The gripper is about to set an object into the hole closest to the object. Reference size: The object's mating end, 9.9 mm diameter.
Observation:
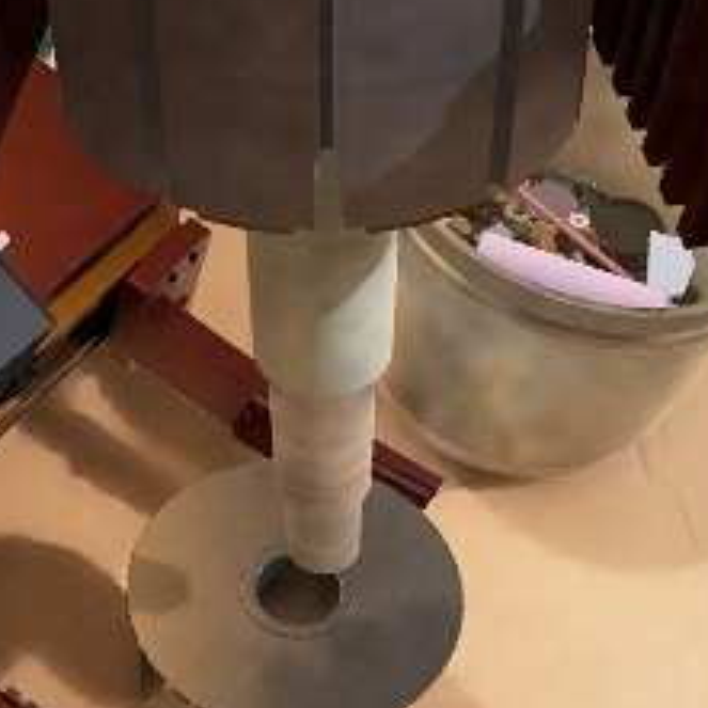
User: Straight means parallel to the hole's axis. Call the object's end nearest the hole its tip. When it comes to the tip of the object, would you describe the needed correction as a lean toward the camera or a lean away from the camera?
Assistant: Away

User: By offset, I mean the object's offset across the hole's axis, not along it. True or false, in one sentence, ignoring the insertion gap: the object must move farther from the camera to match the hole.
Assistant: True, it must move farther from the camera.

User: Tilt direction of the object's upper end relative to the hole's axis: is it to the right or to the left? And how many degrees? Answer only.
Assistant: left, 9°

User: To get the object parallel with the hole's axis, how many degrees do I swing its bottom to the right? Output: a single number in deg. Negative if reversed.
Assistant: -9

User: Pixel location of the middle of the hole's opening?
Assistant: [298, 589]

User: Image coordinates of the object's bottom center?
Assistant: [323, 549]

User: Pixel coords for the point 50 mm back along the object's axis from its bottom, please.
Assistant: [322, 316]

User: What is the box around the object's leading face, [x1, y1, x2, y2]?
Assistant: [288, 522, 359, 577]

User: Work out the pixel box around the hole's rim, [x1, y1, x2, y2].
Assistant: [255, 554, 340, 624]

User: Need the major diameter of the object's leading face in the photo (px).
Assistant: 71 px

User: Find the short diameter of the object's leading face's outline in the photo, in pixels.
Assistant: 54 px

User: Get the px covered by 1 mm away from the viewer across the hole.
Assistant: 5.1

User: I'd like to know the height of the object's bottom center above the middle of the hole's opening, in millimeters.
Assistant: 24.0 mm

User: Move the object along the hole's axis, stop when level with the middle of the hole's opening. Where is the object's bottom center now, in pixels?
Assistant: [305, 600]

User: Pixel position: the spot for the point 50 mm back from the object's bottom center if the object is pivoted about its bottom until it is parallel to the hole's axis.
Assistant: [385, 363]
